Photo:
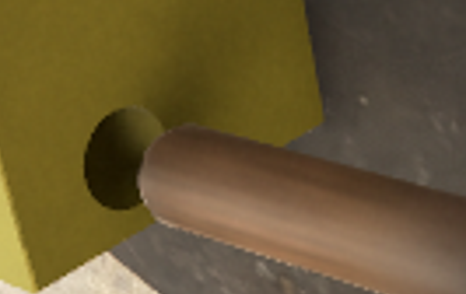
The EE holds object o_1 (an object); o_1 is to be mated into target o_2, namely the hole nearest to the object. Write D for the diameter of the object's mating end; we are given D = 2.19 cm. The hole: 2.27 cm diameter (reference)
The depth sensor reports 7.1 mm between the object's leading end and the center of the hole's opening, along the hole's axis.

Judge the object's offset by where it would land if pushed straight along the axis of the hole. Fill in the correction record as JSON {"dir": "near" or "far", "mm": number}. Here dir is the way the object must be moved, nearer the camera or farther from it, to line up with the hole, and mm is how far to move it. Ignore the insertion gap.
{"dir": "near", "mm": 5.4}

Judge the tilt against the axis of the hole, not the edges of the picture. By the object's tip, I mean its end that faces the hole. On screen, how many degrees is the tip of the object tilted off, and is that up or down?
2°, up

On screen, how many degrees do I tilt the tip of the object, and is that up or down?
2°, down

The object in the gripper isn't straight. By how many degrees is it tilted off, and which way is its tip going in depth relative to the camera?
5°, tip toward the camera
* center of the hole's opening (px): [126, 158]
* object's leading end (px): [166, 169]
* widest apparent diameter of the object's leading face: 86 px
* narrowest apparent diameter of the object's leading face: 59 px
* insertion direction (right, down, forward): [-0.75, -0.10, 0.66]
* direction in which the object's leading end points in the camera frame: [-0.79, -0.16, 0.60]
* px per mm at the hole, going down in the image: 4.7
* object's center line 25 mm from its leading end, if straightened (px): [248, 189]
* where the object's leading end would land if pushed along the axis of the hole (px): [145, 164]
